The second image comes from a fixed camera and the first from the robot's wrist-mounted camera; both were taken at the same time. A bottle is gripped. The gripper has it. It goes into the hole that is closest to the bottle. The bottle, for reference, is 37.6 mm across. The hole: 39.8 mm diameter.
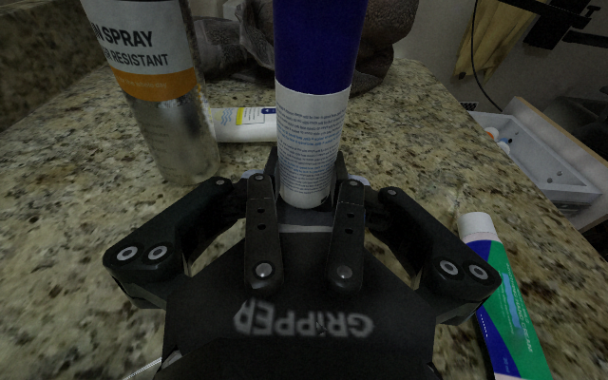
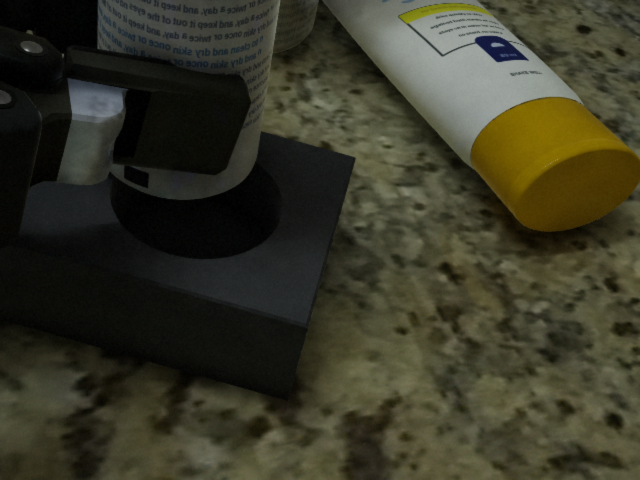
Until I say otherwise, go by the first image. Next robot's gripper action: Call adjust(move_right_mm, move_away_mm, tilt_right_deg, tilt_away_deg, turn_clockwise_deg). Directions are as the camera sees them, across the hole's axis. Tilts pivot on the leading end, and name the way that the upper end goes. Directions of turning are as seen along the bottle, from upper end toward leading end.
adjust(12.9, 4.3, 3, 1, 0)
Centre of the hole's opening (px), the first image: (321, 191)
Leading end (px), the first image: (304, 191)
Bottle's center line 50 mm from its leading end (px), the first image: (308, 134)
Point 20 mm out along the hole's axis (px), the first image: (326, 172)
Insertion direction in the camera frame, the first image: [-0.11, 0.67, 0.73]
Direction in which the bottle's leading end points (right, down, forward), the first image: [-0.06, 0.67, 0.74]
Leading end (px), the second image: (177, 156)
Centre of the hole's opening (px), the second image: (198, 196)
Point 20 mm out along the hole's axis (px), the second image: (206, 129)
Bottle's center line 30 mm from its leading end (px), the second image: (186, 47)
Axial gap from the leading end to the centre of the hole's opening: 0.9 mm
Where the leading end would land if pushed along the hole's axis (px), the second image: (177, 159)
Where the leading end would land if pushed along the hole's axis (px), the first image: (303, 191)

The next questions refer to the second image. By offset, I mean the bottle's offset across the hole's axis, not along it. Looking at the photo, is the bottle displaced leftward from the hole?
Yes

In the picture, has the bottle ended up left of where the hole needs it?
Yes

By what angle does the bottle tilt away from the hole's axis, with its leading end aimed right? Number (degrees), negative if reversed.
1
